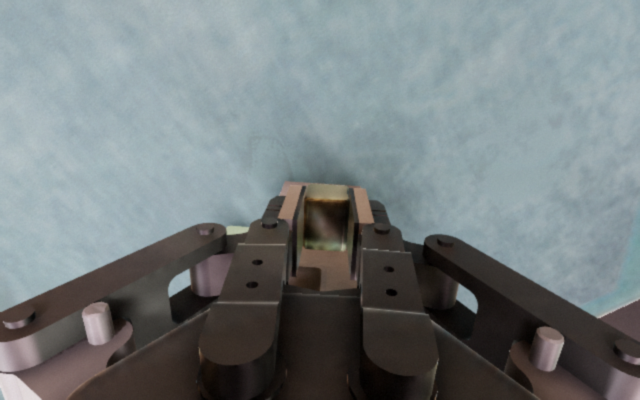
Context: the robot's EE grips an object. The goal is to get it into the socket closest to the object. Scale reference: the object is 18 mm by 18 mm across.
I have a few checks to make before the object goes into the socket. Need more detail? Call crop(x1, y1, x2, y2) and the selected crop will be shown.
crop(240, 140, 430, 330)
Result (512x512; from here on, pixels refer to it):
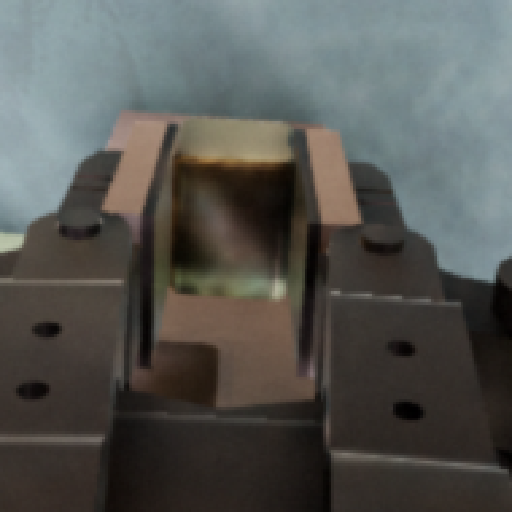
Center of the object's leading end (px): (229,271)
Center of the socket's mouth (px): (156,372)
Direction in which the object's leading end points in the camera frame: [-0.04, 0.92, 0.38]
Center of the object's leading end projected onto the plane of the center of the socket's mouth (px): (220,391)

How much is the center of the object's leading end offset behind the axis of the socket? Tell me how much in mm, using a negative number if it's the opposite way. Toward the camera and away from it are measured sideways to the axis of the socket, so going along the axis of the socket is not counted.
-4.5

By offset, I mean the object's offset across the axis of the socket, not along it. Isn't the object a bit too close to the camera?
Yes

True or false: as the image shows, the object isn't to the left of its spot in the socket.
True

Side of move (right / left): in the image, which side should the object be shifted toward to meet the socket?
Left

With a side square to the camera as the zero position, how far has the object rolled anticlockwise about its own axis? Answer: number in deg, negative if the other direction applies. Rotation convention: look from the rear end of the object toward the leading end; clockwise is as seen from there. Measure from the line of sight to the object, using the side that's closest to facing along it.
-1

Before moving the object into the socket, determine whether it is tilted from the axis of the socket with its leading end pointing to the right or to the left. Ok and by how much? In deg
Right, 1°
